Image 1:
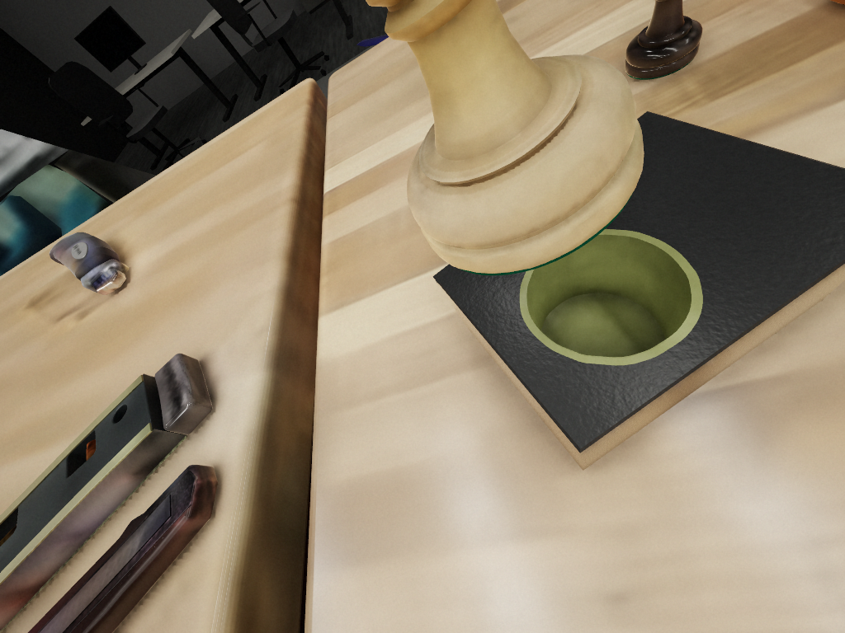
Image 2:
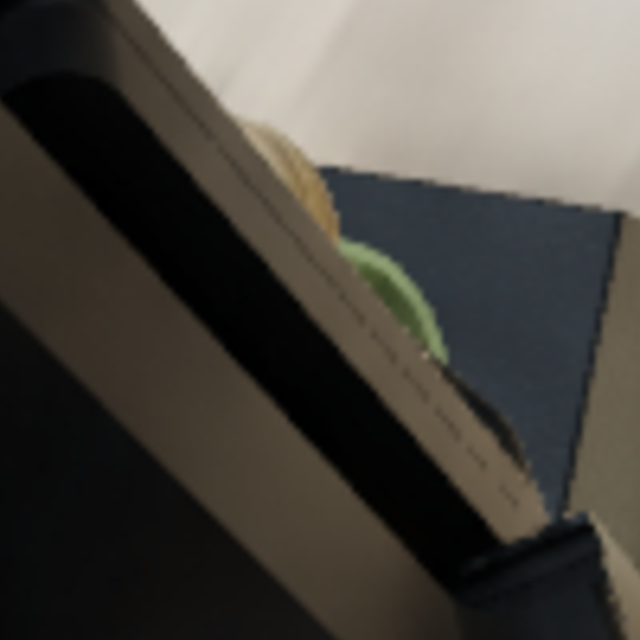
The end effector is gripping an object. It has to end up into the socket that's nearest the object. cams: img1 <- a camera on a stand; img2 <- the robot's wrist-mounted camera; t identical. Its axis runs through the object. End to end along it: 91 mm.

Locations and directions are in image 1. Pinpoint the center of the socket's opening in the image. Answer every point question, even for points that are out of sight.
(600, 290)
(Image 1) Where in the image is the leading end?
(519, 192)
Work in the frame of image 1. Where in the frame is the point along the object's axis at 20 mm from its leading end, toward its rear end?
(460, 49)
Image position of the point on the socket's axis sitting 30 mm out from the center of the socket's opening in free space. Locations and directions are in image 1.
(605, 187)
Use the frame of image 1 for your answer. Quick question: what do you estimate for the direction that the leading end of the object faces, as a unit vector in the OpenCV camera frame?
[0.52, 0.46, 0.72]
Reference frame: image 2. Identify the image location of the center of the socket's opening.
(314, 376)
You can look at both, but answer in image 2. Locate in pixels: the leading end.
(212, 251)
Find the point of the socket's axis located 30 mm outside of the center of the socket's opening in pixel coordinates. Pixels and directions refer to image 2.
(190, 354)
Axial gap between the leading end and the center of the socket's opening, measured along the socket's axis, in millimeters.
36.6 mm
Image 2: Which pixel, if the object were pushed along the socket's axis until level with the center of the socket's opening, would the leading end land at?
(360, 291)
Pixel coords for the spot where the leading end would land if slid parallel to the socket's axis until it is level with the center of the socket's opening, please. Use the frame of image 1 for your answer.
(545, 310)
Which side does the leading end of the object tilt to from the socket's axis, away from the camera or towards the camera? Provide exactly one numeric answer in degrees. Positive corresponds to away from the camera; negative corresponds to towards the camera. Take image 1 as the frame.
-1
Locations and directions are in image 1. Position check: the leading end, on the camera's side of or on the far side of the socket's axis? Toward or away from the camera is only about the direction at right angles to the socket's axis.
Camera's side
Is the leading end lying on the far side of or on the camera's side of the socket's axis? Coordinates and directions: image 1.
Camera's side
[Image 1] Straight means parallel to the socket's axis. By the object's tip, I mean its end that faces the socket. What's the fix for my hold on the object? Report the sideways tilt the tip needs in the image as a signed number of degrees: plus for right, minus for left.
-8°
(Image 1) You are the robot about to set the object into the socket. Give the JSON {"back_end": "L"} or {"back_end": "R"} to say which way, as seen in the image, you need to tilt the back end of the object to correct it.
{"back_end": "R"}
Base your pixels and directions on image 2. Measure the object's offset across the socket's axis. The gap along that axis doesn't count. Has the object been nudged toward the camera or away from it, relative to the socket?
Toward it
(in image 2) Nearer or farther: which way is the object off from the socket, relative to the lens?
Nearer
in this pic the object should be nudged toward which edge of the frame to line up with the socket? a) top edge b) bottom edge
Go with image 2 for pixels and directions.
b
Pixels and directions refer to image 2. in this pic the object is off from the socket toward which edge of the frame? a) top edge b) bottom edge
a
